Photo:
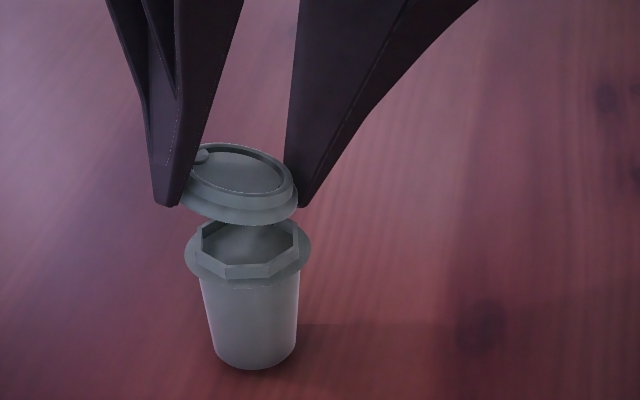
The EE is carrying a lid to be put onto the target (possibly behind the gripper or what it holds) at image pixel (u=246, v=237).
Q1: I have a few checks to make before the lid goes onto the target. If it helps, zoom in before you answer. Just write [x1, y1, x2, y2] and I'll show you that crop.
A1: [140, 80, 390, 330]
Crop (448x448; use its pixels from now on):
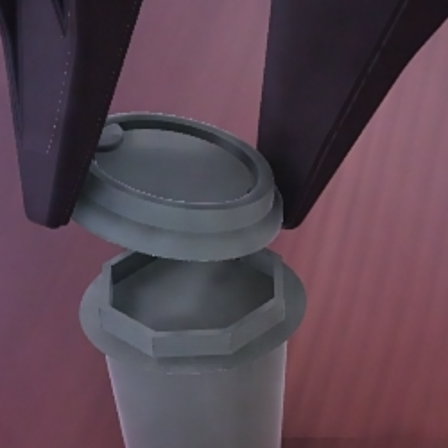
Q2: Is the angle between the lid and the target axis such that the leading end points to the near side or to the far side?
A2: Near side
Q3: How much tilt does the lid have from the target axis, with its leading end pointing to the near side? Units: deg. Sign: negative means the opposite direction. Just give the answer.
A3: 4
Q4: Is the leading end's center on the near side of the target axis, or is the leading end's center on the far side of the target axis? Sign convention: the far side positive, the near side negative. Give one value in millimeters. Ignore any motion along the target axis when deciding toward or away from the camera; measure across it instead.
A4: 2
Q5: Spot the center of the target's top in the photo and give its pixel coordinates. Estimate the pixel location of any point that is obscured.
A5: (191, 281)
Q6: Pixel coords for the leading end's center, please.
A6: (166, 200)
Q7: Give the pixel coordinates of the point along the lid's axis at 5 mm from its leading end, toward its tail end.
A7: (172, 171)
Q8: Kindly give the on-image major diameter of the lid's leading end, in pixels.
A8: 237 px
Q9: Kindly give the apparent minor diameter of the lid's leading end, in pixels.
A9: 109 px
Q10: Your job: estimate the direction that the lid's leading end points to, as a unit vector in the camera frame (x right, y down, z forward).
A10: [-0.22, 0.86, 0.45]
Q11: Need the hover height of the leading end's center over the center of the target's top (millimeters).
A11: 14 mm
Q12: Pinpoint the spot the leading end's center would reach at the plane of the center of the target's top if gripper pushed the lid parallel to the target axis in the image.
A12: (172, 275)
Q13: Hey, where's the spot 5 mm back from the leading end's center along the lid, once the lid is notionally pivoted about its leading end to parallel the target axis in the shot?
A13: (163, 172)
